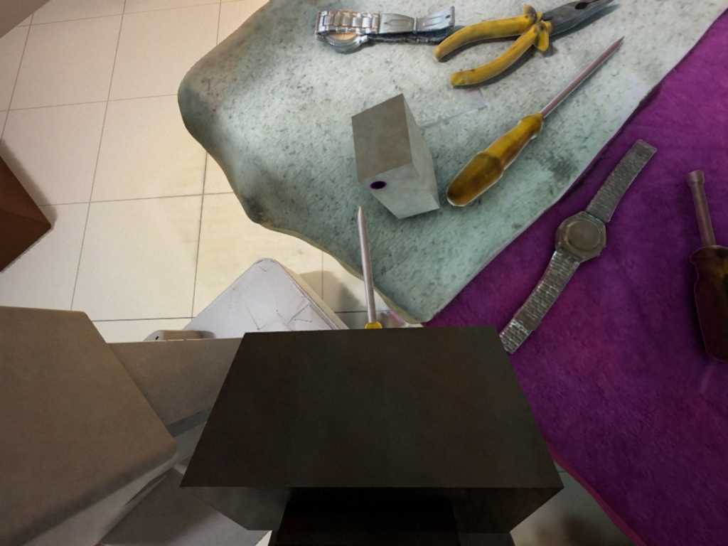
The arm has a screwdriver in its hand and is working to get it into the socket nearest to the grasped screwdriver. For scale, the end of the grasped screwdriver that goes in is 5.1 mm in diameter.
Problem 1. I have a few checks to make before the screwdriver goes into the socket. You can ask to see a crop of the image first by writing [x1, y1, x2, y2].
[310, 150, 410, 250]
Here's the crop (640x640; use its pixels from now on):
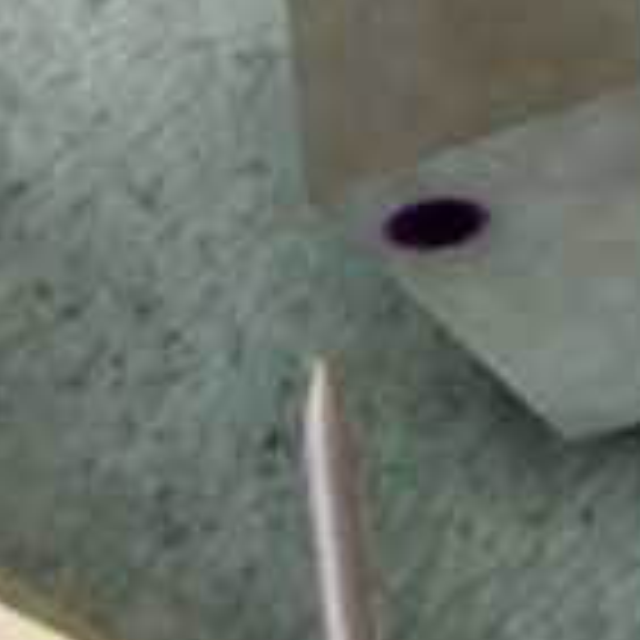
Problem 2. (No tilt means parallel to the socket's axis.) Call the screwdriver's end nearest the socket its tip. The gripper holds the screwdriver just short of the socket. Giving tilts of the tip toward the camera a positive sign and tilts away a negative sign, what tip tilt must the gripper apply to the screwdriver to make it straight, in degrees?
-7°
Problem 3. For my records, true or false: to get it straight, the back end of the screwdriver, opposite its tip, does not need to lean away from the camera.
True
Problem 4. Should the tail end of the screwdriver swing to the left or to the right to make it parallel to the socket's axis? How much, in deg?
0 deg
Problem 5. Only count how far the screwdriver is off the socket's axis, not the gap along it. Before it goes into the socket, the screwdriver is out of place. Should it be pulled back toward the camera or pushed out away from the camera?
Pushed out
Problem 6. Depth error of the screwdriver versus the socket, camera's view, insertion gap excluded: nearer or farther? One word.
nearer
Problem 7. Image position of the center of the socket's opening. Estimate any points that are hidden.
x=435, y=225
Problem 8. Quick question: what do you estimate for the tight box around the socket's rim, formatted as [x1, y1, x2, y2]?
[391, 201, 480, 247]
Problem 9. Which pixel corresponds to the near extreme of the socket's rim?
x=434, y=202
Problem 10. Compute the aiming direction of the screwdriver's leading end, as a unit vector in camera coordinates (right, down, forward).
[-0.10, -0.99, 0.08]
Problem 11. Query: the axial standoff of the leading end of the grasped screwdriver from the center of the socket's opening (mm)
13.1
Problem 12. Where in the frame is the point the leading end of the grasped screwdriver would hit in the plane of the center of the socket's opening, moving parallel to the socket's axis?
x=309, y=233
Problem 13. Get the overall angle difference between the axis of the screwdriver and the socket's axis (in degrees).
7
